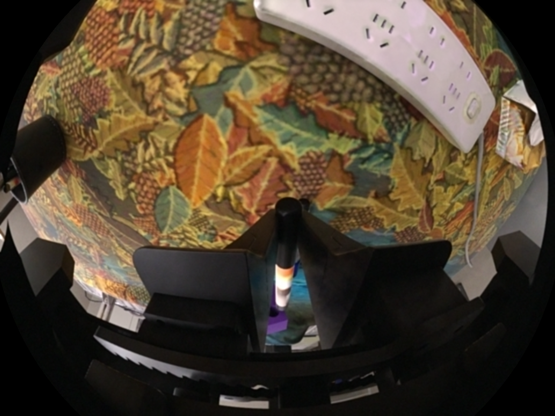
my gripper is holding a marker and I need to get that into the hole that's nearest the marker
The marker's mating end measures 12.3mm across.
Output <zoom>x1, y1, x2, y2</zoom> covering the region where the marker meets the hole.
<zoom>230, 240, 330, 340</zoom>
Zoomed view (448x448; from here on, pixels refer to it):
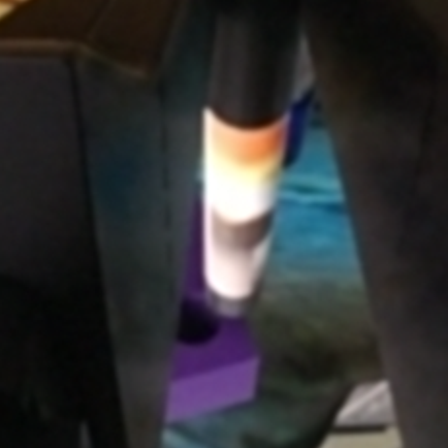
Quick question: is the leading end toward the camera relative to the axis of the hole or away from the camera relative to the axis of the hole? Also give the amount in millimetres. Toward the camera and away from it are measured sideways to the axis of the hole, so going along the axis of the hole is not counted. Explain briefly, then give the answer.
Leading end at (233, 295), hole at (193, 317)
Gap along the axis ≈ 1.9 mm
Pushed straight in, it lands at (233, 298)
Its miss has a component of 19.7 px away from the camera
Scale that way ≈ 4.01 px/mm
Offset = 19.7 / 4.01 = 4.9 mm
Final answer: Away, 4.9 mm
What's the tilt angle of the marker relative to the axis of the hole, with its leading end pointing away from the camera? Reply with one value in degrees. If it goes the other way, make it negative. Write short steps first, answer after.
If it were straight, the marker would be seen about 21° from end-on
It's seen about 20° from end-on
Its back end leans 21 - 20 = 1° toward the camera, so its leading end points away from the camera
Final answer: 1
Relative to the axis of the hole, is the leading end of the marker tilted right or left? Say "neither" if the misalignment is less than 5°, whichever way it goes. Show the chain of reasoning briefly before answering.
Leading end at (233, 295)
50 mm back along its center line: (240, 199)
If it were straight, that would be at (238, 194)
The difference has a component of 2.1 px right
At about 5.67 px/mm, that's 2.1 / 5.67 = 0.4 mm
Its back end leans asin(0.4 / 50) = 0° that way
Final answer: neither
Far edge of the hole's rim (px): (193, 291)
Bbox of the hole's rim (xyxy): [163, 291, 222, 344]
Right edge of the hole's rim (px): (222, 317)
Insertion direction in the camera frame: [0.00, 0.76, 0.65]
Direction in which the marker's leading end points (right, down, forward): [-0.01, 0.75, 0.66]
